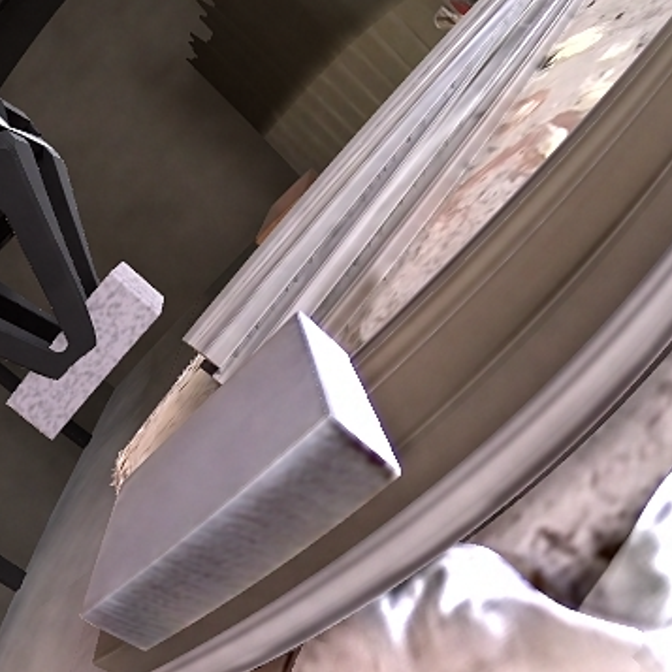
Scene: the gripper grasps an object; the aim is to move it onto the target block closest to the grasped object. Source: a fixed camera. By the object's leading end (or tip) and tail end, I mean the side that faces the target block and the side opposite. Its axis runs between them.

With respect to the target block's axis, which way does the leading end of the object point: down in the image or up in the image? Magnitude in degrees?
1.0 degrees down
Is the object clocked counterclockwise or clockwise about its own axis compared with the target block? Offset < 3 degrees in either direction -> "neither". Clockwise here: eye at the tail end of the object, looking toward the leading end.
Counterclockwise
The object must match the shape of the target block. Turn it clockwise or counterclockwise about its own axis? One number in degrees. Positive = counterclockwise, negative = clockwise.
-10.6
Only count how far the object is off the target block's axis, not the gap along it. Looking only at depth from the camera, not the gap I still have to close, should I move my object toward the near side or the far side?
Toward the near side.
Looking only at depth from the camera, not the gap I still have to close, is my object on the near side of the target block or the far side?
It's on the far side.
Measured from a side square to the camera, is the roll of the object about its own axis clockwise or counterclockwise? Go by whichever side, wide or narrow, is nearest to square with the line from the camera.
Clockwise
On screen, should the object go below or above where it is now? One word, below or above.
below
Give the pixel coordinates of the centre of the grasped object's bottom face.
x=108, y=366
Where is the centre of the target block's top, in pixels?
x=189, y=461
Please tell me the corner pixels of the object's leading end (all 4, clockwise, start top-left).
x=164, y=297, x=161, y=313, x=51, y=441, x=68, y=408
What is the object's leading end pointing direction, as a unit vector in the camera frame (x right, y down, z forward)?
[0.72, 0.64, 0.27]
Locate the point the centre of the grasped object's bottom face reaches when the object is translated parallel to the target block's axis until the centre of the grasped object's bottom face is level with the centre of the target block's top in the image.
x=182, y=424
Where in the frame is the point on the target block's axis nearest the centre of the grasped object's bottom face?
x=99, y=393
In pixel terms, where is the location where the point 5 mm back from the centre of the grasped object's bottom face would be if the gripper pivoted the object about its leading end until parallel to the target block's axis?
x=97, y=357
